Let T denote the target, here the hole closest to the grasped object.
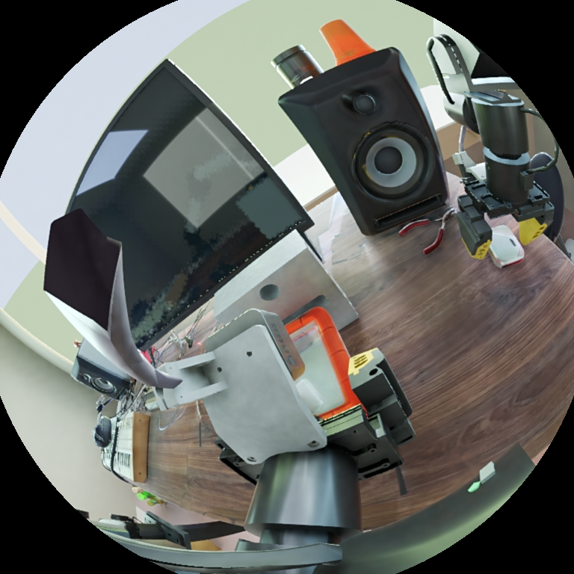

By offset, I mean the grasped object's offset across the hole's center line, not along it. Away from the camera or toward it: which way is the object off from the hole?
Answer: toward

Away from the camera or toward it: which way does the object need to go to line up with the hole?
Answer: away

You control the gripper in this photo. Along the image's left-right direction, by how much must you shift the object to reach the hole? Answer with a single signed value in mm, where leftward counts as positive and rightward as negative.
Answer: -7.5 mm

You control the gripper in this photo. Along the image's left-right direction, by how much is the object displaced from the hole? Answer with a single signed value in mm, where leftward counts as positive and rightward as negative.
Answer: +7.5 mm
